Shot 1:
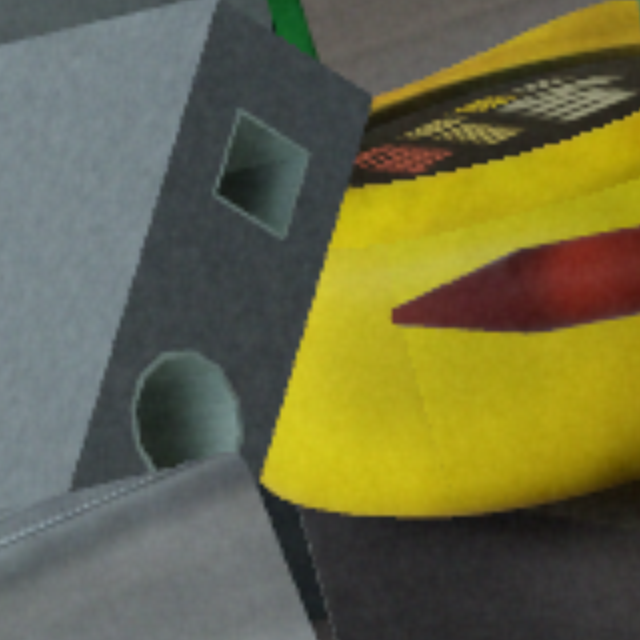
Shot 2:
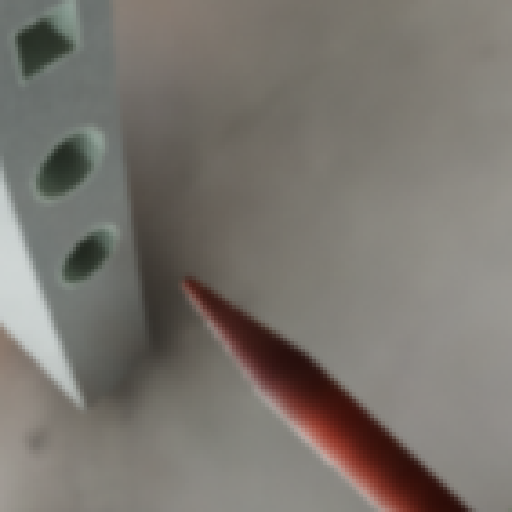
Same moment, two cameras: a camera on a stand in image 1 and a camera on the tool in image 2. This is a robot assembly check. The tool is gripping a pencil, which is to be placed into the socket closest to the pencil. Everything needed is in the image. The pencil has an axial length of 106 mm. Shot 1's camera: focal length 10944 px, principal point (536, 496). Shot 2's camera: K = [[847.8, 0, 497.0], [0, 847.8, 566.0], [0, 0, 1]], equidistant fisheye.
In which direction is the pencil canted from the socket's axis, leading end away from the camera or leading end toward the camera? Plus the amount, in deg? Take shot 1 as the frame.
Away, 0.9°

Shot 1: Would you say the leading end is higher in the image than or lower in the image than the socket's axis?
Higher

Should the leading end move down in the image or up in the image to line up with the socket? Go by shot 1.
Down
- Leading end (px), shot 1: (393, 317)
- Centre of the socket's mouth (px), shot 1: (187, 422)
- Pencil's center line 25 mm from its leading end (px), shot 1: (593, 278)
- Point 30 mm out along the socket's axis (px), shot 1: (421, 376)
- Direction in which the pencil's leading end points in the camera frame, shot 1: [-0.65, 0.11, 0.75]
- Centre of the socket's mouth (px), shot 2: (69, 165)
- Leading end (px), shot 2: (184, 278)
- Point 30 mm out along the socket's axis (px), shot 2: (213, 299)
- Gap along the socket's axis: 27.3 mm
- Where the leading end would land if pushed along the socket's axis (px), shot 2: (50, 154)
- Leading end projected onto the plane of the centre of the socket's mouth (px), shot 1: (181, 360)
